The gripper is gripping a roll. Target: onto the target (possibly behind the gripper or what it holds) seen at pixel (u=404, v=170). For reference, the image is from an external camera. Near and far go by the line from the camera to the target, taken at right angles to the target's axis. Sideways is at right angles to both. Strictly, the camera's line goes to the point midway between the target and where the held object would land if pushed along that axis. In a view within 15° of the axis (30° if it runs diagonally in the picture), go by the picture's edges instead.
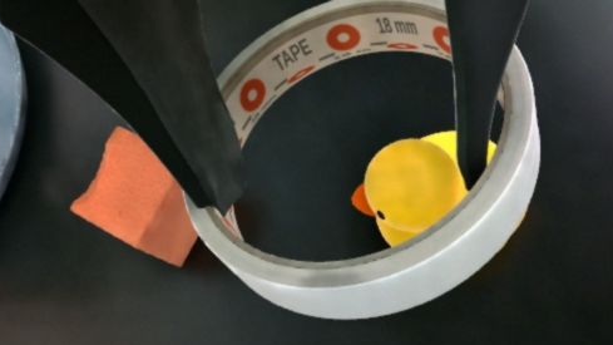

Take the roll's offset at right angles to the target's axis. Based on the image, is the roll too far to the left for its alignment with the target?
Yes
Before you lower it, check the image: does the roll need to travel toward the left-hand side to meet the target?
No
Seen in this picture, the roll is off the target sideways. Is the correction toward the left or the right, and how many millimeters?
Toward the right, 8.7 mm
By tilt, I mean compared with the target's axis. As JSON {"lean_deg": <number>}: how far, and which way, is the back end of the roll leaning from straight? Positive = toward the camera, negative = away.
{"lean_deg": -13}
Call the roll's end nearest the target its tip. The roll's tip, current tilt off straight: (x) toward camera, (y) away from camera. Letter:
x
